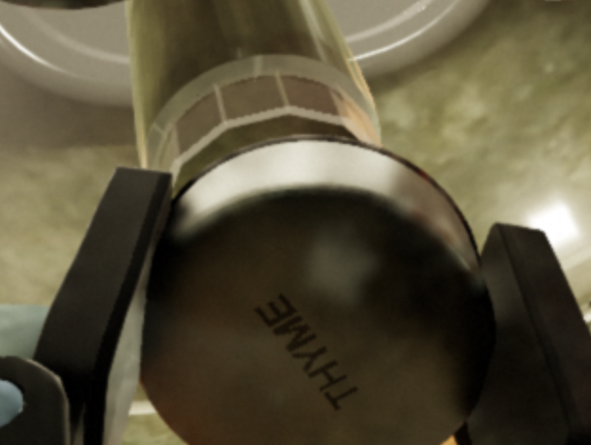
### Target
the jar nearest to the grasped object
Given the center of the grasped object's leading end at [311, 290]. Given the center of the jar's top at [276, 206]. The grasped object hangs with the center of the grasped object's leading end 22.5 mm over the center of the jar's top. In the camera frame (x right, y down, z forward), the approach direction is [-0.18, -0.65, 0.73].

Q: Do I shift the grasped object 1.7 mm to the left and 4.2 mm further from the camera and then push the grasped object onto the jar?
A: Not yet. Swing the grasped object's rear end 9 deg to the right and 19 deg further from the camera, pivoting on its leading end. Then make that move, and push it straight on.
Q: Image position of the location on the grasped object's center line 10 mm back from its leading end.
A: [310, 332]
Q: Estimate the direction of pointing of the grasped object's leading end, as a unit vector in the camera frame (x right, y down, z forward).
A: [0.05, -0.42, 0.91]
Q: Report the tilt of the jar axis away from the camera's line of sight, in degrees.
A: 43 deg
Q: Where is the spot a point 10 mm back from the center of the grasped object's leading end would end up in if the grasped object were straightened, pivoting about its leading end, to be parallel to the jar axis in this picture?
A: [328, 348]
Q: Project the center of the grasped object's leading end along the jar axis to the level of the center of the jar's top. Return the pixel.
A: [281, 184]
